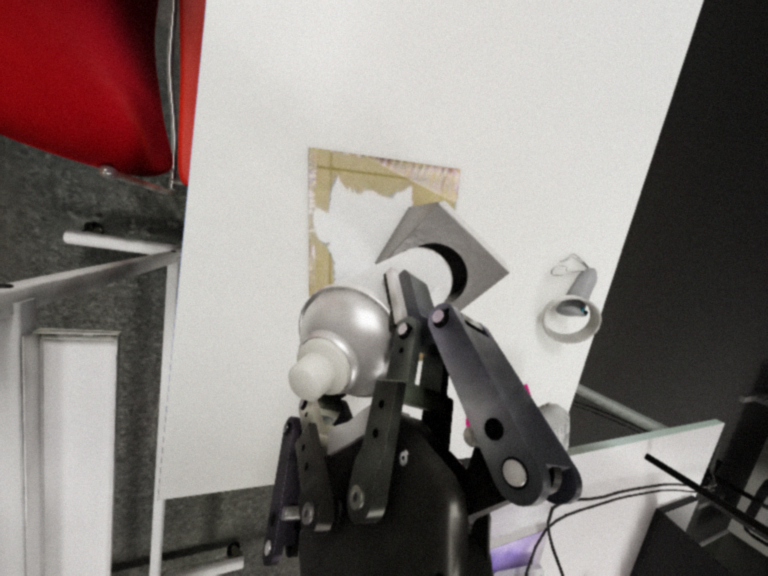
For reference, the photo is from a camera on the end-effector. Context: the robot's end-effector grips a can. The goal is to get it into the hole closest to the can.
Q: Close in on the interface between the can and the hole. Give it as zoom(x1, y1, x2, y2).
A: zoom(260, 180, 590, 510)
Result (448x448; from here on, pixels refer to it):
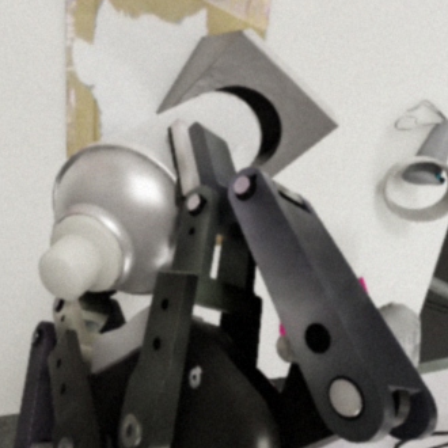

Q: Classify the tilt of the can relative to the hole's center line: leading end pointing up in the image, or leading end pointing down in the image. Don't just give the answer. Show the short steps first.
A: Leading end at [216, 135]
50 mm back along its center line: [195, 154]
If it were straight, that would be at [199, 159]
The difference has a component of 4.5 px up in the image
At about 1.48 px/mm, that's 4.5 / 1.48 = 3.0 mm
Its back end leans asin(3.0 / 50) = 3° that way, so its leading end points down in the image
Answer: down

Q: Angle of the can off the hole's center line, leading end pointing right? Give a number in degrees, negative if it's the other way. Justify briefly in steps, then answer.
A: Leading end at [216, 135]
50 mm back along its center line: [195, 154]
If it were straight, that would be at [199, 159]
The difference has a component of 4.7 px left
At about 1.56 px/mm, that's 4.7 / 1.56 = 3.0 mm
Its back end leans asin(3.0 / 50) = 3° that way, so its leading end points right
Answer: 3

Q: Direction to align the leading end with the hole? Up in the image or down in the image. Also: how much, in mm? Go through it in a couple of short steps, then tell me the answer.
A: Leading end at [216, 135], hole at [234, 130]
Gap along the axis ≈ 4.6 mm
Pushed straight in, it lands at [217, 133]
Its miss has a component of 4.5 px down in the image
Scale that way ≈ 1.26 px/mm
Offset = 4.5 / 1.26 = 3.6 mm
Answer: up, 3.6 mm

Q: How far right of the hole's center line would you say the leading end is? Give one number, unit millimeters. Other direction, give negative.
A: -12.7

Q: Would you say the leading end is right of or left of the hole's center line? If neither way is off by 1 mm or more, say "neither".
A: left
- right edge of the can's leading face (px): [261, 140]
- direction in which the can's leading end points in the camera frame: [0.38, -0.27, 0.88]
